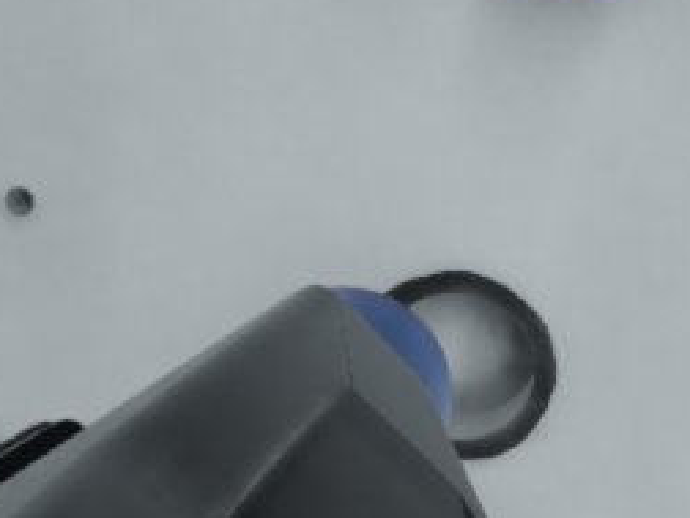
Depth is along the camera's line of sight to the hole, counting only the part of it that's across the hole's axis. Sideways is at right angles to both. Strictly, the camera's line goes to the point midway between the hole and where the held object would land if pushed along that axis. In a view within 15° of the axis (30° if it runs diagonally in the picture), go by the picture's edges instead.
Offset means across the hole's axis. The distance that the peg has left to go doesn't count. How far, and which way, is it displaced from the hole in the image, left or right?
8.0 mm left
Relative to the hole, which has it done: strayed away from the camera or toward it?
toward
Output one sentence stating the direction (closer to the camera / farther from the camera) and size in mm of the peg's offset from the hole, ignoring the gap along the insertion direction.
The peg is 10.4 mm closer to the camera.
